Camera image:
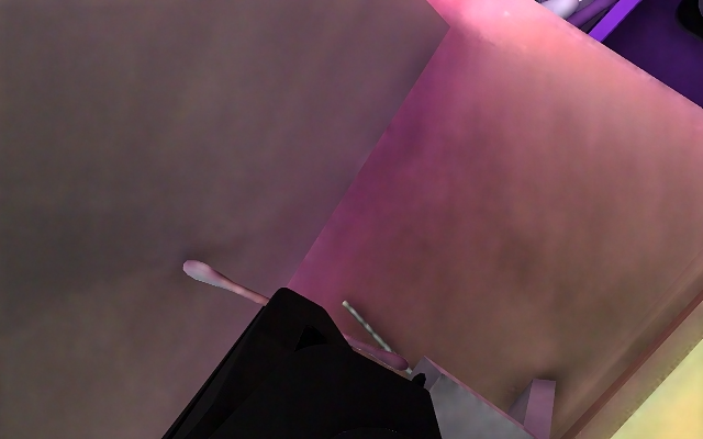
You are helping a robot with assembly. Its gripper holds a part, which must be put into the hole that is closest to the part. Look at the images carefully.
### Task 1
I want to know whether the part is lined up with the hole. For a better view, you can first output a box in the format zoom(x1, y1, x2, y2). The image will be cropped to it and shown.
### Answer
zoom(310, 290, 450, 430)
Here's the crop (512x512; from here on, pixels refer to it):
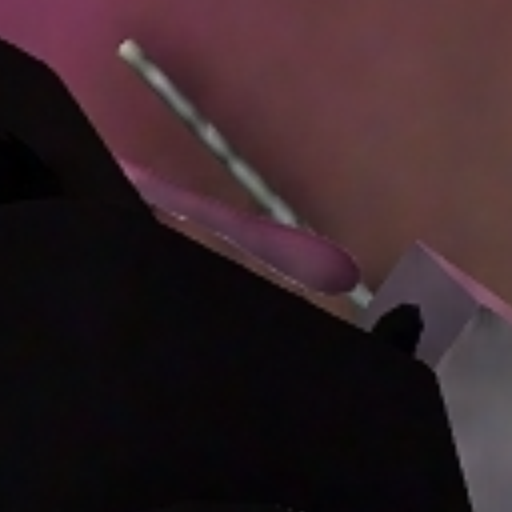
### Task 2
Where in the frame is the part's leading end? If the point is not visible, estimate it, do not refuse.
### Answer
(355, 281)
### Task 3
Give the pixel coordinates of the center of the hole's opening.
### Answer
(388, 347)
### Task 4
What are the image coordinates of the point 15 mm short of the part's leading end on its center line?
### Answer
(212, 216)
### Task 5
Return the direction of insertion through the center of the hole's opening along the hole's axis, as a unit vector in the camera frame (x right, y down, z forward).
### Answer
[0.76, 0.58, 0.28]
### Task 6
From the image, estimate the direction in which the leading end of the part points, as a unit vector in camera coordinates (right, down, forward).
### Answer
[0.76, 0.44, 0.48]
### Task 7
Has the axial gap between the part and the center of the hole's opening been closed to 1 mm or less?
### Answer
yes
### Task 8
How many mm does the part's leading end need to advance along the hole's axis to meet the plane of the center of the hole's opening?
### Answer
0 mm
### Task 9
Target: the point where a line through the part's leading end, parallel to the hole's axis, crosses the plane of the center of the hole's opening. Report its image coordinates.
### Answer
(359, 284)
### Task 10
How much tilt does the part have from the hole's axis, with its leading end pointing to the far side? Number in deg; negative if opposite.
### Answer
+11
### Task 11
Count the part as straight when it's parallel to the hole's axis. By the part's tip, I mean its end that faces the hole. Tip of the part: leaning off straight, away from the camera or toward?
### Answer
Away
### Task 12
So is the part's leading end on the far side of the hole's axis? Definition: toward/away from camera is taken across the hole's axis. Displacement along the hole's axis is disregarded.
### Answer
yes
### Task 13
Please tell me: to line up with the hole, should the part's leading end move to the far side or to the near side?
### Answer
near side
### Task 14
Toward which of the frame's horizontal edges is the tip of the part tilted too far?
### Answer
Toward the top edge
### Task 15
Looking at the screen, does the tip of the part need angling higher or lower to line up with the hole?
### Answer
Lower
